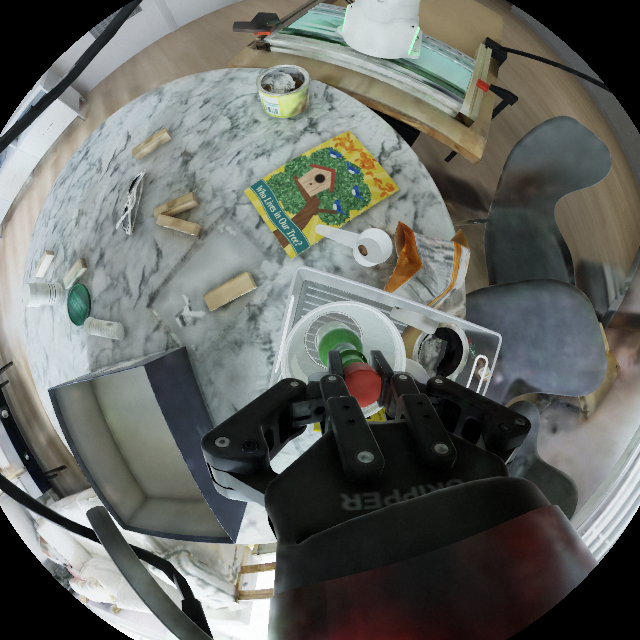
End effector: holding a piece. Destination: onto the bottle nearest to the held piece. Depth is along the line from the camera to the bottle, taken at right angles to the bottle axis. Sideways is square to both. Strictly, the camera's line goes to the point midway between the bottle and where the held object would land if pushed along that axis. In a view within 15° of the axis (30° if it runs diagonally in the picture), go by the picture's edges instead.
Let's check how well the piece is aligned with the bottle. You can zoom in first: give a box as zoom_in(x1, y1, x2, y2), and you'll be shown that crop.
zoom_in(310, 310, 410, 410)
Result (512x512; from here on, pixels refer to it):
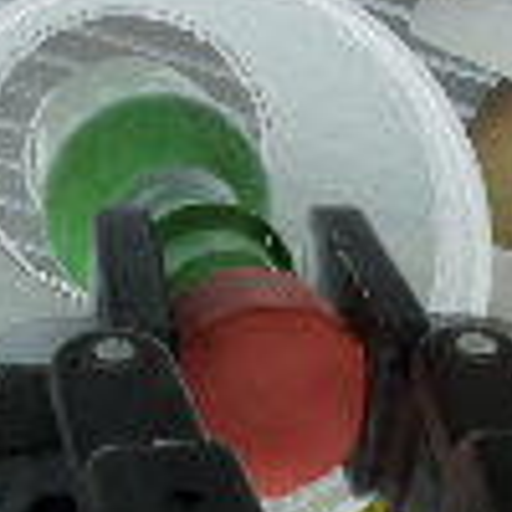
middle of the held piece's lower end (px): [244, 360]
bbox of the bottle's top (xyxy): [152, 250, 292, 386]
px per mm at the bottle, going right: 7.0
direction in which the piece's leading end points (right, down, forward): [-0.04, -0.13, 0.99]
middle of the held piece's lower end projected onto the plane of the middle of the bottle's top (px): [207, 289]

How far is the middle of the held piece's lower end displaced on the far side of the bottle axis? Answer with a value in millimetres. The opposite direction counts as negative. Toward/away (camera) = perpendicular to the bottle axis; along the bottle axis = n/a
-5

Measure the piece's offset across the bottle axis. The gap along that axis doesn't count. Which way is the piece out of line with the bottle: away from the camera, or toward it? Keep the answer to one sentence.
It is out of line toward the camera.

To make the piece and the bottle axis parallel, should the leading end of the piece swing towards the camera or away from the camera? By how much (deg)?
2.7° away
